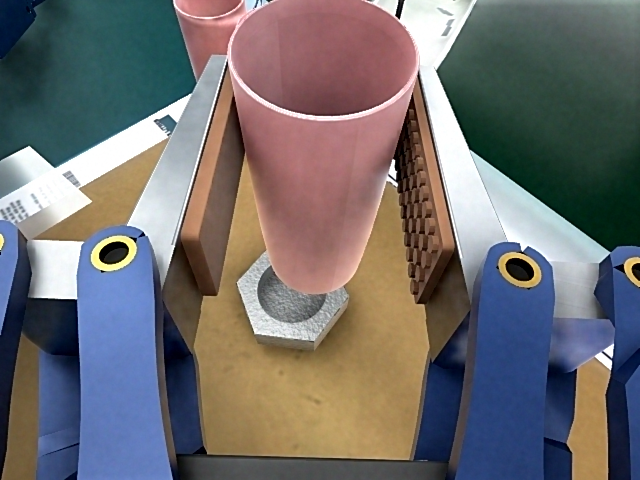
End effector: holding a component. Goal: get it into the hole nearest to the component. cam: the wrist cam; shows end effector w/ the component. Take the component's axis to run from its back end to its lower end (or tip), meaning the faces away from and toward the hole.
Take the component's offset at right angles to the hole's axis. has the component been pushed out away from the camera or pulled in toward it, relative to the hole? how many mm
pulled in toward the camera, 10.3 mm

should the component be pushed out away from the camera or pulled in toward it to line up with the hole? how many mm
pushed out away from the camera, 10.3 mm

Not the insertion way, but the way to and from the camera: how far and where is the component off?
10.3 mm too close to the camera

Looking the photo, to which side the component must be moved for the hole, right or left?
Left

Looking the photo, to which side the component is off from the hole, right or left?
Right
